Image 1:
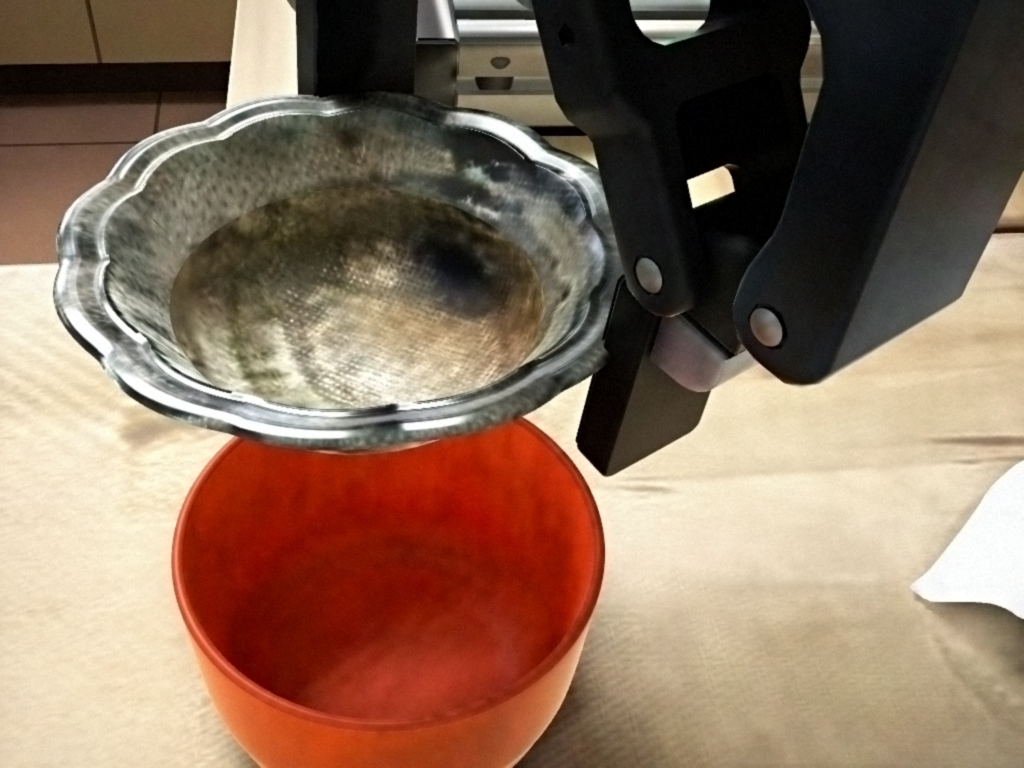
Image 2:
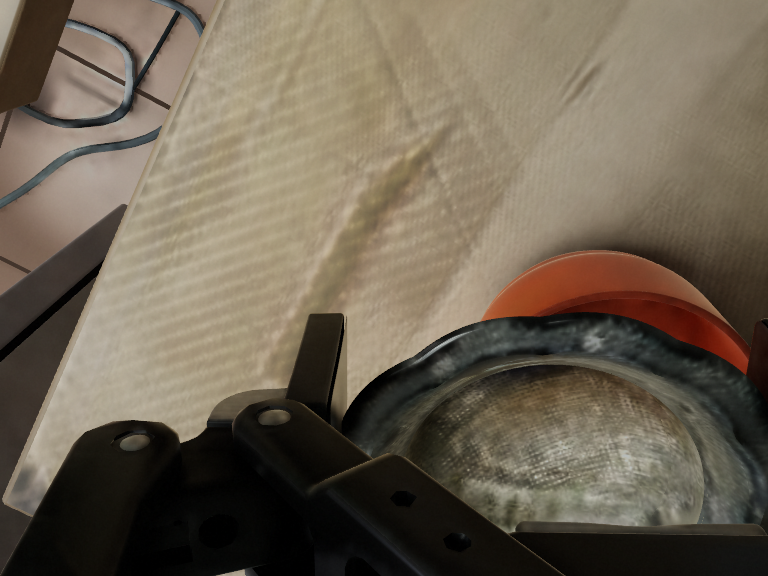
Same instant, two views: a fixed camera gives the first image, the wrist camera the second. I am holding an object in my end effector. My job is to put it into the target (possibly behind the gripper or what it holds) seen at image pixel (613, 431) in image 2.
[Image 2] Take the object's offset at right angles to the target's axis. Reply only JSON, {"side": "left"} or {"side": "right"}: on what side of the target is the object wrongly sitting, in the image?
{"side": "left"}

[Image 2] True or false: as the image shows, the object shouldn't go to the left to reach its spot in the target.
True

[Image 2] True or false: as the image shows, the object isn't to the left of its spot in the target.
False

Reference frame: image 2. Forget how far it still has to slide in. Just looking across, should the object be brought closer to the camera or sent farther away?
farther away

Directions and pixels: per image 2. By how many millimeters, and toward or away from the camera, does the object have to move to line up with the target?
12.0 mm away from the camera.

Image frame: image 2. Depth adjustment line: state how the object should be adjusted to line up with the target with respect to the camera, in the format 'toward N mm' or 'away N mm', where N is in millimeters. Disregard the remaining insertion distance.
away 12.0 mm
